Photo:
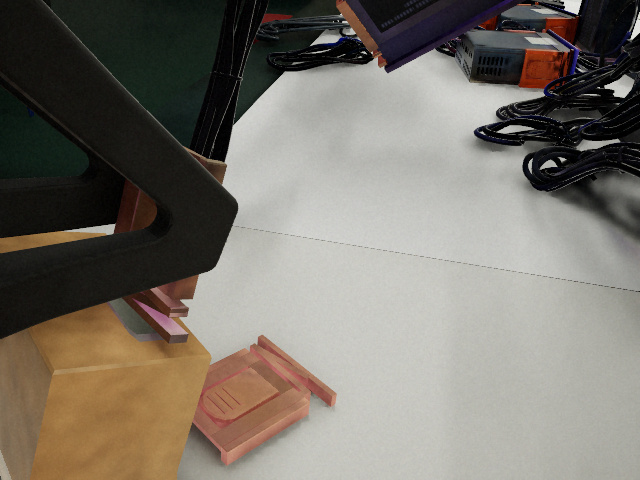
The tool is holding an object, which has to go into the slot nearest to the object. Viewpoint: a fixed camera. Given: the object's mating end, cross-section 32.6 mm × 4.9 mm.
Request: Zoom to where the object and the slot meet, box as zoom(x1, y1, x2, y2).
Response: zoom(30, 210, 300, 480)
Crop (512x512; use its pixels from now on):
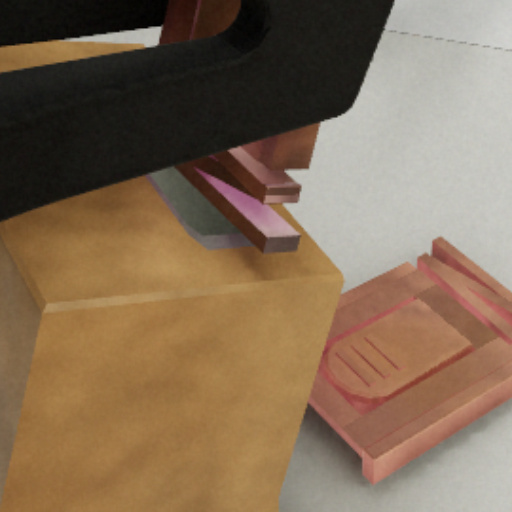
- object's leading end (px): [208, 184]
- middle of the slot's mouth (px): [170, 152]
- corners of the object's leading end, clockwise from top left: [132, 127], [164, 127], [296, 251], [262, 253]
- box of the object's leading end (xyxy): [132, 127, 296, 253]
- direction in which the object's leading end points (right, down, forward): [-0.28, 0.93, 0.22]
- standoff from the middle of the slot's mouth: 2.0 mm
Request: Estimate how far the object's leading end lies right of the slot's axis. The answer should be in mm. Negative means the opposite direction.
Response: 5.0
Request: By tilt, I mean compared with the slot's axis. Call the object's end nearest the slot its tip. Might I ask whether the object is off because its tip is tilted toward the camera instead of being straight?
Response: Yes
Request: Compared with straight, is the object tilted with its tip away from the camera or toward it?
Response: It's tilted with its tip toward the camera.
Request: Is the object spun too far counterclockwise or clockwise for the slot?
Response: Counterclockwise
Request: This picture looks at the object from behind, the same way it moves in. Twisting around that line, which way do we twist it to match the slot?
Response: Clockwise.
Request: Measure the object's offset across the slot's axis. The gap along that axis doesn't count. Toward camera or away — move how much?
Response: 10.0 mm away from the camera.
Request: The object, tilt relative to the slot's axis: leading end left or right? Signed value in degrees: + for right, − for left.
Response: 1
